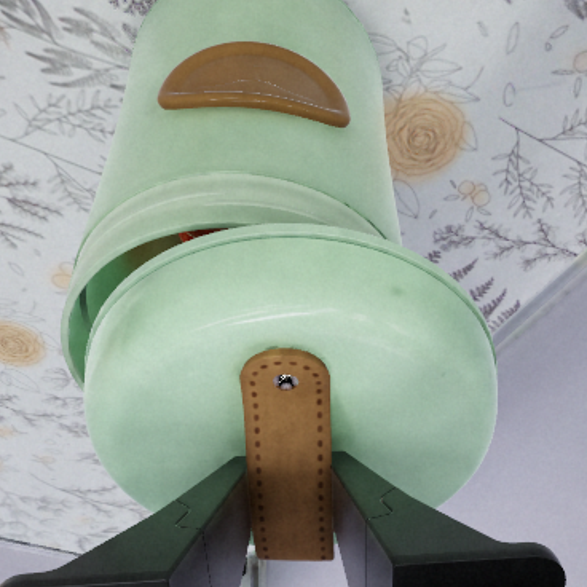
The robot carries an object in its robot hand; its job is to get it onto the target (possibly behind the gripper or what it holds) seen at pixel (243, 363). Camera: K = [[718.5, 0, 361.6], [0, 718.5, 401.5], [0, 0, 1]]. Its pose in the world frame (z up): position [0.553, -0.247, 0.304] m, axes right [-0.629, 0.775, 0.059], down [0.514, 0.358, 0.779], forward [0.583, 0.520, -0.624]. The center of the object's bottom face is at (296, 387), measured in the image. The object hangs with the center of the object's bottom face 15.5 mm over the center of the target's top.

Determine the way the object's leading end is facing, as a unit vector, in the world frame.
[0.01, 0.02, -1.00]
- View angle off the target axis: 48°
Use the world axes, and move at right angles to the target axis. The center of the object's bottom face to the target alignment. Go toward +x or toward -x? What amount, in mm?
+x, 15.1 mm
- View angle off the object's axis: 49°
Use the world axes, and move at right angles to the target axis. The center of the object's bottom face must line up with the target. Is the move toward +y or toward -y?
-y
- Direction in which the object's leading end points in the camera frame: [-0.05, -0.77, 0.64]
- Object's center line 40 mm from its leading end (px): (295, 509)
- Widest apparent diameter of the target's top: 356 px
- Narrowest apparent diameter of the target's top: 238 px
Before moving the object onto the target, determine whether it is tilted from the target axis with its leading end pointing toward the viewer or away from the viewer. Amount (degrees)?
Away, 1°
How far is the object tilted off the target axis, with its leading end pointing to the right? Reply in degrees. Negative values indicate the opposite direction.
0
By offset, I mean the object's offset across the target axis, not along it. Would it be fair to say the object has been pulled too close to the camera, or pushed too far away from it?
pulled
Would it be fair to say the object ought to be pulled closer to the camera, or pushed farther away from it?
pushed
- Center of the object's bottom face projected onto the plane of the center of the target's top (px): (296, 347)
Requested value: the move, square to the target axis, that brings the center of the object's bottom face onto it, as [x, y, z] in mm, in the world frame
[15.1, -8.7, 0.0]
